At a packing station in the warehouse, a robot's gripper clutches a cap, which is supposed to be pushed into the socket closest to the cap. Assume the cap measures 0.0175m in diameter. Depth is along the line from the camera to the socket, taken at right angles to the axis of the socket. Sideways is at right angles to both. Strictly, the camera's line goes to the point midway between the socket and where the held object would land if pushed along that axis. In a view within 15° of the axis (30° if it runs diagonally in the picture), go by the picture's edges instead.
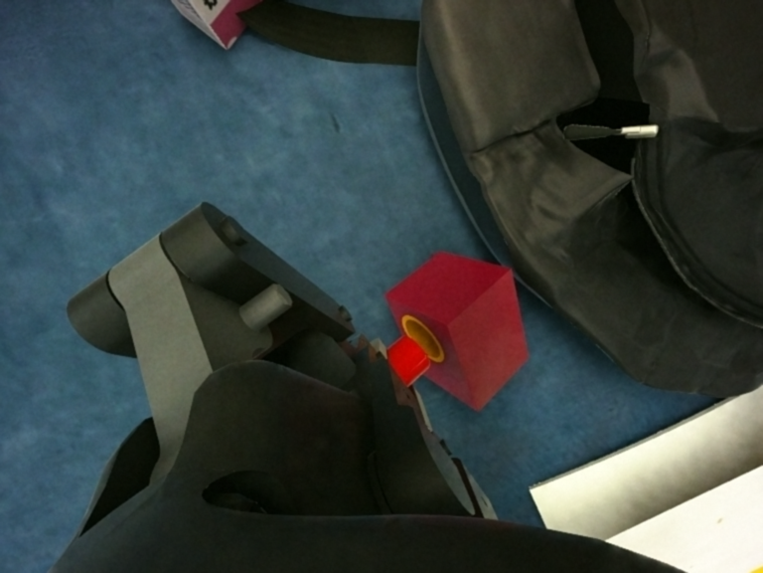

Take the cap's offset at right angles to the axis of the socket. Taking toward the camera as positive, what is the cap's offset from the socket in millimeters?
10 mm
